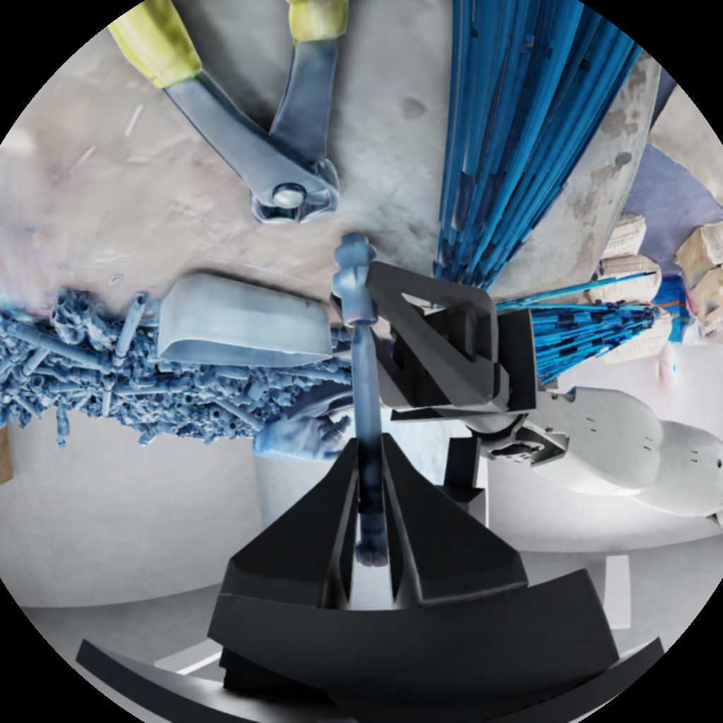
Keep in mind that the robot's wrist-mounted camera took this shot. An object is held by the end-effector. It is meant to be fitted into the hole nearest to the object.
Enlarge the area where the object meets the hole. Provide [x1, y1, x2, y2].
[310, 310, 420, 420]
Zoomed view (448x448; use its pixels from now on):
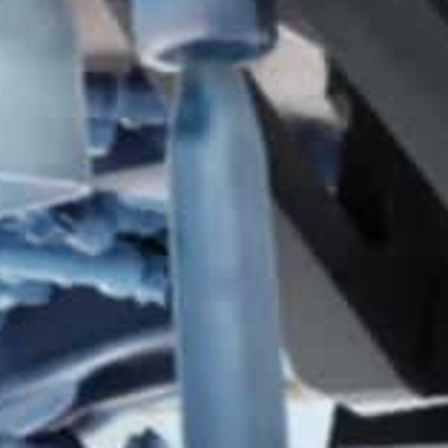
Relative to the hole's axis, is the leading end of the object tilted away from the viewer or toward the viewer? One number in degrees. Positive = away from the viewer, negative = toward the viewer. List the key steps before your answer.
If it were straight, the object would be seen about 75° from end-on
It's seen about 71° from end-on
Its back end leans 75 - 71 = 4° toward the viewer, so its leading end points away from the viewer
=> 4
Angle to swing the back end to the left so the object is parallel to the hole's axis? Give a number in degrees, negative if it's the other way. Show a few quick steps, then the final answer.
Leading end at (209, 71)
30 mm back along its center line: (229, 358)
If it were straight, that would be at (237, 358)
The difference has a component of 7.7 px to the left
At about 9.98 px/mm, that's 7.7 / 9.98 = 0.8 mm
Its back end leans asin(0.8 / 30) = 2° that way, so its leading end points to the right
=> -2
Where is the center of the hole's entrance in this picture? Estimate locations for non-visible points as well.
(208, 53)
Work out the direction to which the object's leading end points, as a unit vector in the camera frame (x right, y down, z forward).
[-0.07, -0.97, 0.21]
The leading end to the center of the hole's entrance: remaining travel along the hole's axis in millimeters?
2.2 mm
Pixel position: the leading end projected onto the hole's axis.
(210, 72)
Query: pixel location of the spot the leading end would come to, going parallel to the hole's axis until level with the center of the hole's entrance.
(207, 52)
